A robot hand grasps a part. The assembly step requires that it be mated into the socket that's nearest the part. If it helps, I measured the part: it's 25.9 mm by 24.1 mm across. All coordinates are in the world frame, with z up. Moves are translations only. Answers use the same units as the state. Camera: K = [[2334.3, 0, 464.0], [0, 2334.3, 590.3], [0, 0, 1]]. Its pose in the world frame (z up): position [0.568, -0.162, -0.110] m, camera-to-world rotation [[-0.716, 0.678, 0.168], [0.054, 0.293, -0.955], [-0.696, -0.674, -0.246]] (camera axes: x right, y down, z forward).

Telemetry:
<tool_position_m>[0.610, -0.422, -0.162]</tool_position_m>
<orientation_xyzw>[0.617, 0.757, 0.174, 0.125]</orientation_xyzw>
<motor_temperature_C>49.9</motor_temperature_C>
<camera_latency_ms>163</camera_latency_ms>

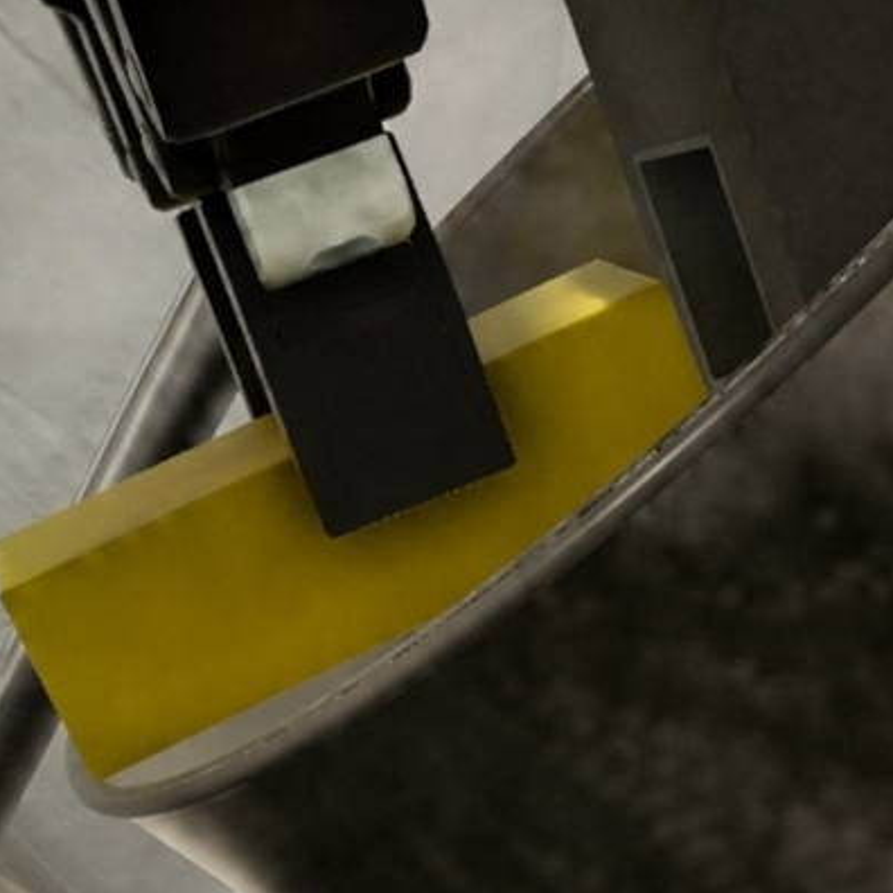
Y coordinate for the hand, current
-0.422

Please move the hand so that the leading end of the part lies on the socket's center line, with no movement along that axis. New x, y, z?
[0.607, -0.425, -0.155]

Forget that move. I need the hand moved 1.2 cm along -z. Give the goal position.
[0.610, -0.422, -0.174]
